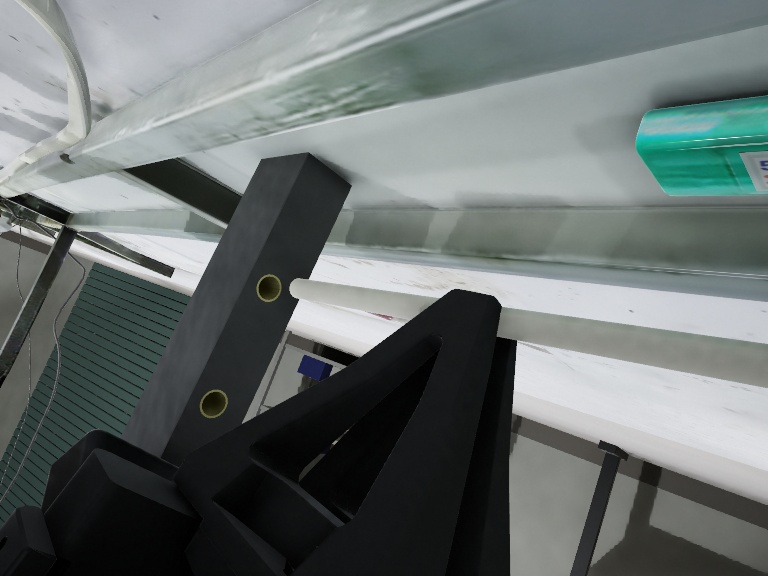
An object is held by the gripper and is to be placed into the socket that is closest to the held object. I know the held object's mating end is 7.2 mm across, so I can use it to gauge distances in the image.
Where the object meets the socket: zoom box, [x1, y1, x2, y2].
[200, 210, 350, 360]
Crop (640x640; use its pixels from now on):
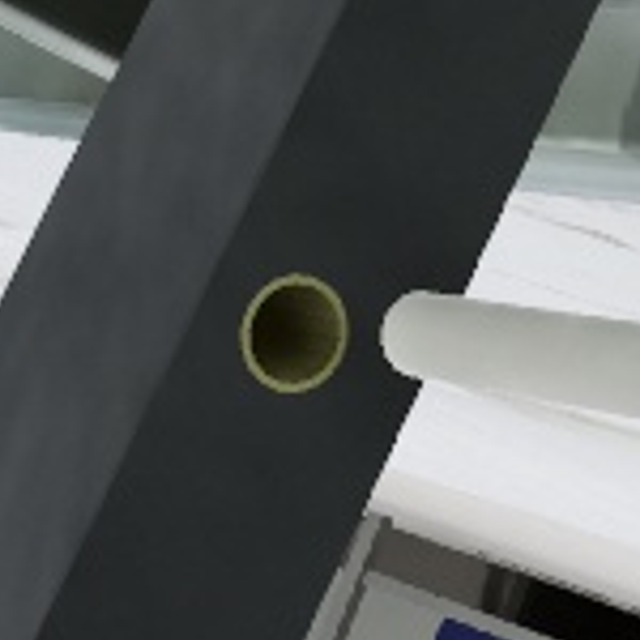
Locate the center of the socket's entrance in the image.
[295, 333]
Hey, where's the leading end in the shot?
[414, 333]
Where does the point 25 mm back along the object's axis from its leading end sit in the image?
[593, 362]
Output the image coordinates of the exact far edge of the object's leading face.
[449, 341]
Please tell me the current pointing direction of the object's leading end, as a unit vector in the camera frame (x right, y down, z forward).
[-0.66, -0.09, 0.75]
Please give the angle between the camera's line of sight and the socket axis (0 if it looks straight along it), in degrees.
29.1 degrees
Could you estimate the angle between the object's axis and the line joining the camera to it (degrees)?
32.7 degrees
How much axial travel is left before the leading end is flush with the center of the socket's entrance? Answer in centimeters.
3.14 cm
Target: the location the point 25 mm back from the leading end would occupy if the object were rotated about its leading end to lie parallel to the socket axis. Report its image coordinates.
[587, 371]
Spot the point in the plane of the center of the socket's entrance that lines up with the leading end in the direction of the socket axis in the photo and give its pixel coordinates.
[240, 295]
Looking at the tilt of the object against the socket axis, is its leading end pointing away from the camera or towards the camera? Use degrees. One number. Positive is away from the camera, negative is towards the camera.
-0.8
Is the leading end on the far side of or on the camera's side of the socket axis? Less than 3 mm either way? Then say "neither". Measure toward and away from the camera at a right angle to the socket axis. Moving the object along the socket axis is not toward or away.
camera's side
